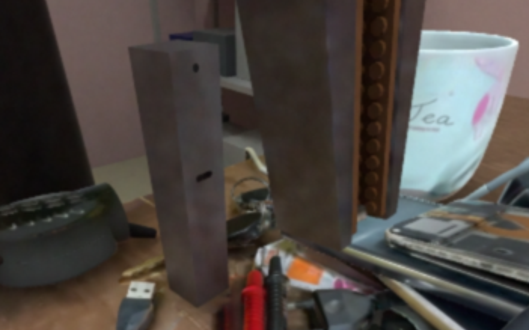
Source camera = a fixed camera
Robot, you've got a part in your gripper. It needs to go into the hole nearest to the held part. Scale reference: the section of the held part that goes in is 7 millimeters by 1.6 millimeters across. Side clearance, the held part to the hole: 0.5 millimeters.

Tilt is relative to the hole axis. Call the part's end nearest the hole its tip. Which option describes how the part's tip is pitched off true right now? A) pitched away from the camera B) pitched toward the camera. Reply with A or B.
A
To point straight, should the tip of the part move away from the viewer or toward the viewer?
toward
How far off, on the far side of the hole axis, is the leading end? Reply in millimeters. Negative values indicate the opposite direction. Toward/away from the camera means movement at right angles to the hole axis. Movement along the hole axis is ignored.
-2.8
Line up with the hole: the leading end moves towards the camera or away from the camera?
Away
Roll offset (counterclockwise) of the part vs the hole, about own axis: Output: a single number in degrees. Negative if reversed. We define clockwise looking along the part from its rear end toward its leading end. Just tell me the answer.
-9
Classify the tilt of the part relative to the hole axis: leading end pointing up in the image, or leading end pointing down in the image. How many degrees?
Down, 11 deg
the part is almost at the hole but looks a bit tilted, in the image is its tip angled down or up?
its tip is angled down.
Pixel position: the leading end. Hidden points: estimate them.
(270, 200)
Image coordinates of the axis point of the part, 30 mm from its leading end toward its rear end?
(355, 210)
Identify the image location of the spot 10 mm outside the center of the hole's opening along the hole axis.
(222, 183)
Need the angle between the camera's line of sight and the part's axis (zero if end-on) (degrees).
48 deg
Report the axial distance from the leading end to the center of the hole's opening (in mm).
33.6 mm
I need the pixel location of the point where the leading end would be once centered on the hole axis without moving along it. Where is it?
(273, 204)
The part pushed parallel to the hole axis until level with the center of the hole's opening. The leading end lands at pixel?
(199, 172)
